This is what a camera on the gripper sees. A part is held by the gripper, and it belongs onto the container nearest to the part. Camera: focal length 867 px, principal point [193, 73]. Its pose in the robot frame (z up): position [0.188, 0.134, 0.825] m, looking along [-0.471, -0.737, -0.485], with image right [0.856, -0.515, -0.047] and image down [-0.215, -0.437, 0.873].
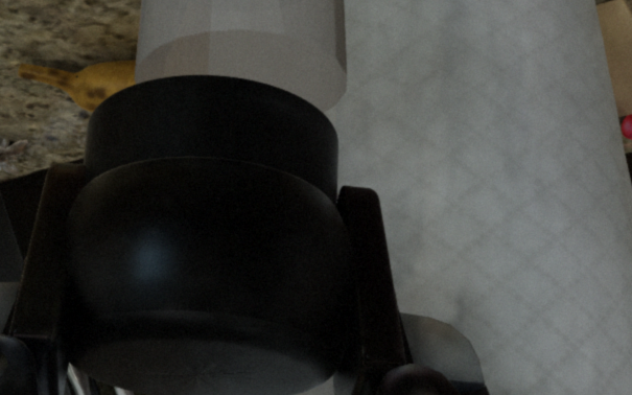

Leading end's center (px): [211, 142]
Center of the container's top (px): [240, 85]
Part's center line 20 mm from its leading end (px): [205, 240]
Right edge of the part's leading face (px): [337, 148]
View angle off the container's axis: 62°
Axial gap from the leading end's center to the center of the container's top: 12.5 mm
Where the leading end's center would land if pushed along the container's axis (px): [214, 84]
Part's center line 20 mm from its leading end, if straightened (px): [207, 243]

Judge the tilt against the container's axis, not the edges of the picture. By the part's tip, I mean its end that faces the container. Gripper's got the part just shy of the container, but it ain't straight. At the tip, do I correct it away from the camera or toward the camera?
Toward

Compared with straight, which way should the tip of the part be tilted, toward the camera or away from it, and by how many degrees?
Toward the camera, 4°

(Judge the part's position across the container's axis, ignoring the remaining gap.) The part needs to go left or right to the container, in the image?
Right

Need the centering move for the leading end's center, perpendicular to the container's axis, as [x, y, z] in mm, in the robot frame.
[4.4, -2.7, 0.0]

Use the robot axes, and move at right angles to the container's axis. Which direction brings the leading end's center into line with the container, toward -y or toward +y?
-y

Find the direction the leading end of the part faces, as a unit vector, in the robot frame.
[-0.02, -0.07, -1.00]

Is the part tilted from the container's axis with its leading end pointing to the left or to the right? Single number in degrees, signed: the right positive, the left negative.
1

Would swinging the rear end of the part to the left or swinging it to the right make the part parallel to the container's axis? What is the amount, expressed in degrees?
1° right
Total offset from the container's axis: 5.1 mm
